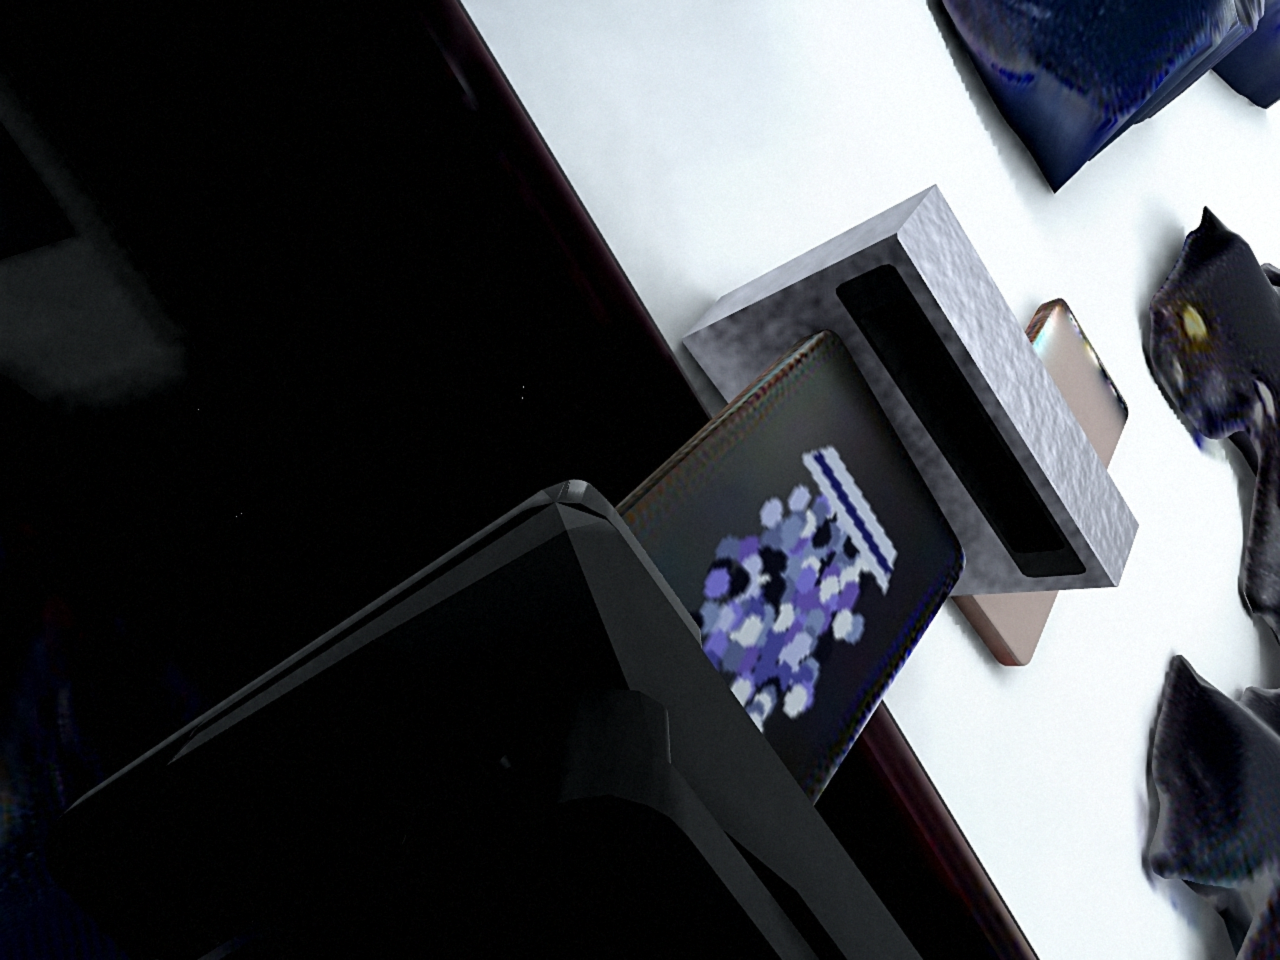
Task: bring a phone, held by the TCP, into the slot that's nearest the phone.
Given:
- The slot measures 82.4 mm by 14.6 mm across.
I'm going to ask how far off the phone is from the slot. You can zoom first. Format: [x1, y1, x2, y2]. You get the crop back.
[520, 200, 1280, 960]
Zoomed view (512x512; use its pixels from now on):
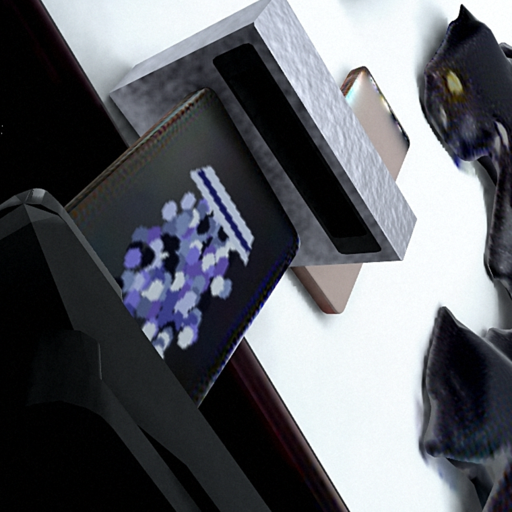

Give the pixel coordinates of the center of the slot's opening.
(299,158)

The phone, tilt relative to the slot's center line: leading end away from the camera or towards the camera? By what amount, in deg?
Away, 4°

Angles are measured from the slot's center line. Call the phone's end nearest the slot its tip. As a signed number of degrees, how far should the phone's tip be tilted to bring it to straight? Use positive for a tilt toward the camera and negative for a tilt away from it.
+4°

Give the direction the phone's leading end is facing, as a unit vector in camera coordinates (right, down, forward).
[0.62, -0.56, 0.56]

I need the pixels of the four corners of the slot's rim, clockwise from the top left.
(227,78), (260,64), (368,235), (333,238)

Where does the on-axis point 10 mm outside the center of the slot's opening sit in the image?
(290,175)

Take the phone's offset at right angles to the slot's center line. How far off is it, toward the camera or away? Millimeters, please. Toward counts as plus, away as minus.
-9.2 mm

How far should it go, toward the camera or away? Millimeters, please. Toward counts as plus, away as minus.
+9.2 mm

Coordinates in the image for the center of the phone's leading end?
(250,167)

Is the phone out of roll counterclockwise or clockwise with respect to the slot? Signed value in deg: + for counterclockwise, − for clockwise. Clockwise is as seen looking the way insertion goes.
1

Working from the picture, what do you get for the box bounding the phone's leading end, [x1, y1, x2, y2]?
[196, 85, 303, 241]

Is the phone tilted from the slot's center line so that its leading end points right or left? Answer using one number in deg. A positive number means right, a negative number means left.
5

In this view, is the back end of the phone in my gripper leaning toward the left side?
Yes

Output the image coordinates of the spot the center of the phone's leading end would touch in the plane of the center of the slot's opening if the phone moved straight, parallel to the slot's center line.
(257,156)
